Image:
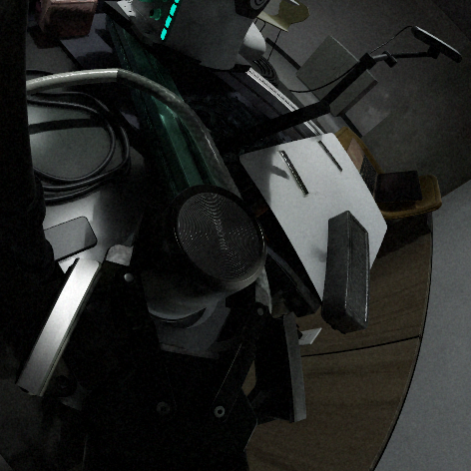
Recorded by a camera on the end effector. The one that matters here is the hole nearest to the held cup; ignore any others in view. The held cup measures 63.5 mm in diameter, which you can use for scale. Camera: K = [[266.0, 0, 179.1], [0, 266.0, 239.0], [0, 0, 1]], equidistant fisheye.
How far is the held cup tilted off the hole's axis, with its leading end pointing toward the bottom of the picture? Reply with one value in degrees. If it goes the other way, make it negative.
2

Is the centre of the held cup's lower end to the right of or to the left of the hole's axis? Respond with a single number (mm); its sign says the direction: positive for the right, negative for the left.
-15.4

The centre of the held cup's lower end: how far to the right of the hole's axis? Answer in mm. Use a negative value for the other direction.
-15.4
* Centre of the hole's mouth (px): (181, 284)
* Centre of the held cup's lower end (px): (168, 276)
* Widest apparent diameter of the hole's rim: 87 px
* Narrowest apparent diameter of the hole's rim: 78 px
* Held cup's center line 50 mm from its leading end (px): (203, 248)
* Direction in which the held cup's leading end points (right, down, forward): [-0.40, 0.41, 0.82]
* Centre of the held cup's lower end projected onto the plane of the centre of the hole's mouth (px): (162, 281)
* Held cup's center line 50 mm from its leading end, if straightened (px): (202, 251)
